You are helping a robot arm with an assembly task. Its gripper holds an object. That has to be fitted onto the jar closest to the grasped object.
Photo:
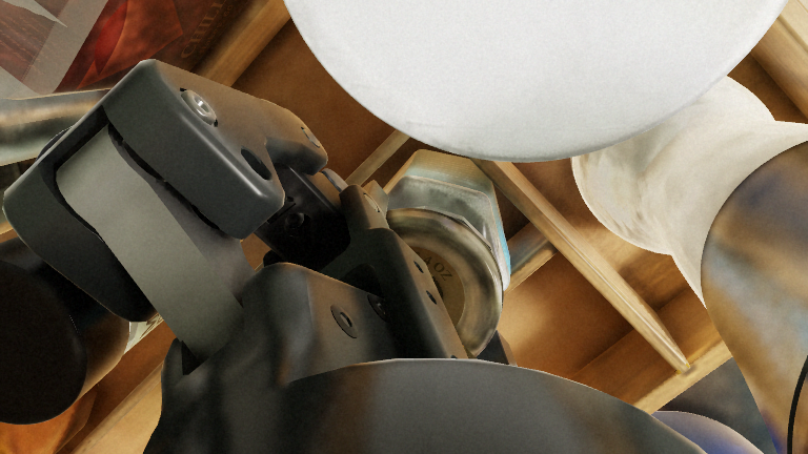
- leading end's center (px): (413, 291)
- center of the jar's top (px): (423, 281)
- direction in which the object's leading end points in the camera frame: [0.13, -0.33, 0.94]
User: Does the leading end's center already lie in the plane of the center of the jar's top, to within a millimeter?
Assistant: no
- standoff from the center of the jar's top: 8.9 mm
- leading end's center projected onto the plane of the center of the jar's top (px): (416, 280)
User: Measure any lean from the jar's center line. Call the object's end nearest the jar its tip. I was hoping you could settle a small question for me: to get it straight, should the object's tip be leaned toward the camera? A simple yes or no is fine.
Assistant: No
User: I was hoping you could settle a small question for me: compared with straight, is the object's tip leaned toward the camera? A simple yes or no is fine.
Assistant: Yes
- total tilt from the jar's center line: 3°
